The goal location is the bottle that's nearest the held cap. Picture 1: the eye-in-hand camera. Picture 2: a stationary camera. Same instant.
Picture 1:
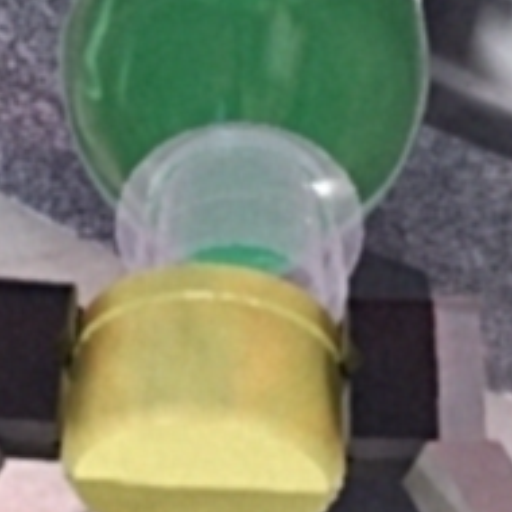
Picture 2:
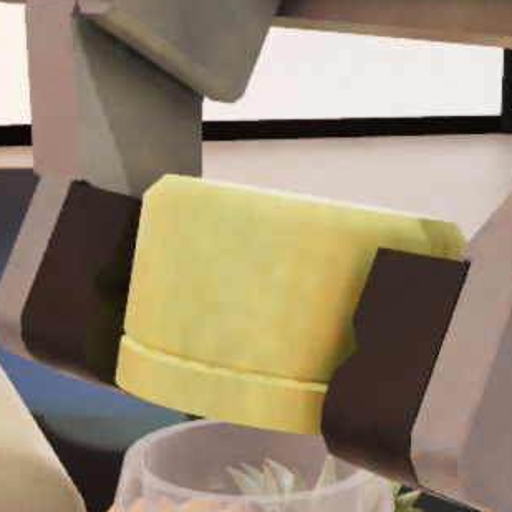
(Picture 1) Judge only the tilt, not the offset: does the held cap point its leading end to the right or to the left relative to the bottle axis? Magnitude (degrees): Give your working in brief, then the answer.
Leading end at x=208, y=350
10 mm back along its center line: x=204, y=421
If it were straight, that would be at x=205, y=410
The difference has a component of 0.4 px to the left
At about 9.08 px/mm, that's 0.4 / 9.08 = 0.0 mm
Its rear end leans asin(0.0 / 10) = 0° that way
Final answer: 0 degrees
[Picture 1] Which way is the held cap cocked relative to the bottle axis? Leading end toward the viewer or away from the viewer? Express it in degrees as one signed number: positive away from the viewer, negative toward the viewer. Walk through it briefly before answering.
If it were straight, the held cap would be seen about 42° from end-on
It's seen about 53° from end-on
Its rear end leans 53 - 42 = 11° away from the viewer, so its leading end points toward the viewer
Final answer: -11
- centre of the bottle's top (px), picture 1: x=236, y=316
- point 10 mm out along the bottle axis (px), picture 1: x=235, y=371
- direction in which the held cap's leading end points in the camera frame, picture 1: [0.02, -0.56, 0.83]
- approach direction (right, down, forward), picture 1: [0.00, -0.38, 0.93]
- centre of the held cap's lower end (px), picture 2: x=281, y=400
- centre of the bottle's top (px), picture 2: x=255, y=455
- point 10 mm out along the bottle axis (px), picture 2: x=255, y=356
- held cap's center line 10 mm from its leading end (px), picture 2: x=297, y=296
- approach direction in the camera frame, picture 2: [-0.03, 0.96, 0.29]
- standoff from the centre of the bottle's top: 6.2 mm
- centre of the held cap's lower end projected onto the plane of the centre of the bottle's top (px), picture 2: x=281, y=462
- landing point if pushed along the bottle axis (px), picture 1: x=210, y=317
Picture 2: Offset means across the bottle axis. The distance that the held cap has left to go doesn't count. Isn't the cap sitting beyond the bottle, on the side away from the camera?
No
